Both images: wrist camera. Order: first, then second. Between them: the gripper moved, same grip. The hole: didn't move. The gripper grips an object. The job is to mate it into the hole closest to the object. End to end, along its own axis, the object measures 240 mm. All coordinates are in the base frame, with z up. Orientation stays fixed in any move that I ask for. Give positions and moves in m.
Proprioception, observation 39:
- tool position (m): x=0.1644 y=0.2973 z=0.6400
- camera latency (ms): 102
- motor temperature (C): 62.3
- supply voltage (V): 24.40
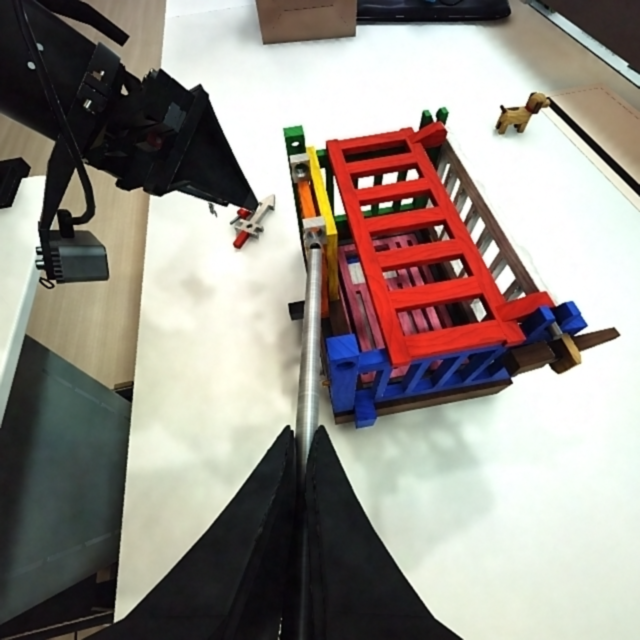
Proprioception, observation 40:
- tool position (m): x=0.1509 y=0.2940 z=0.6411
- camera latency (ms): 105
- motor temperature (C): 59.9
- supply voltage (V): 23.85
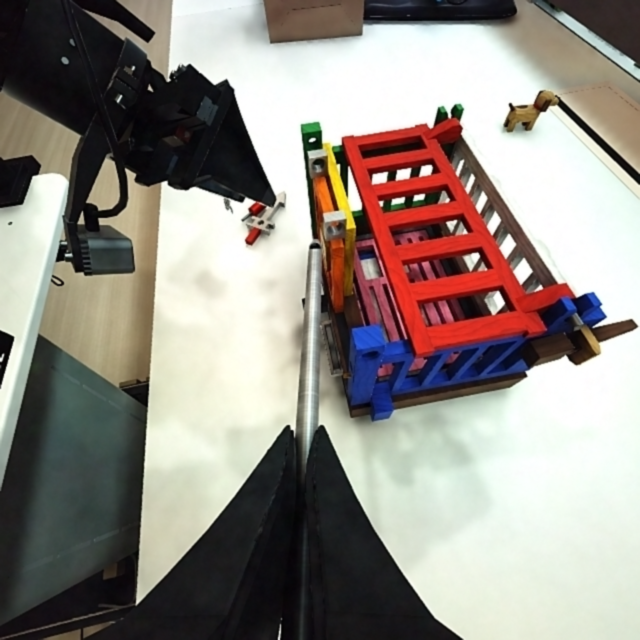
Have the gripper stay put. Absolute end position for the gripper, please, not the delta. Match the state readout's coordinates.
x=0.1509 y=0.2940 z=0.6411

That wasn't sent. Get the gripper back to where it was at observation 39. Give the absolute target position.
x=0.1644 y=0.2973 z=0.6400
